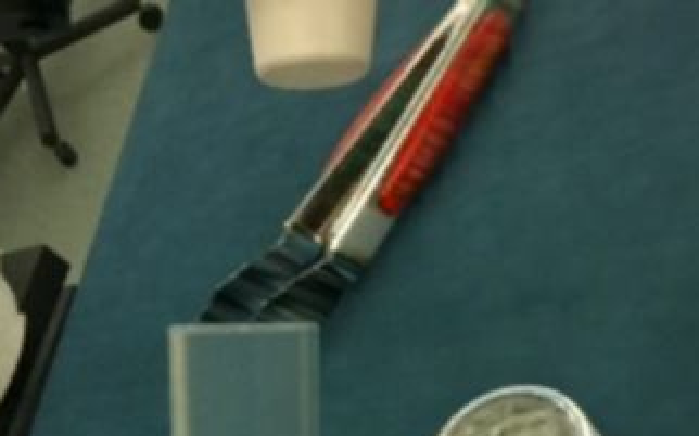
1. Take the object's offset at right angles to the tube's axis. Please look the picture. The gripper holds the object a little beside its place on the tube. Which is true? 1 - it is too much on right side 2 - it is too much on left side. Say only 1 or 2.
1
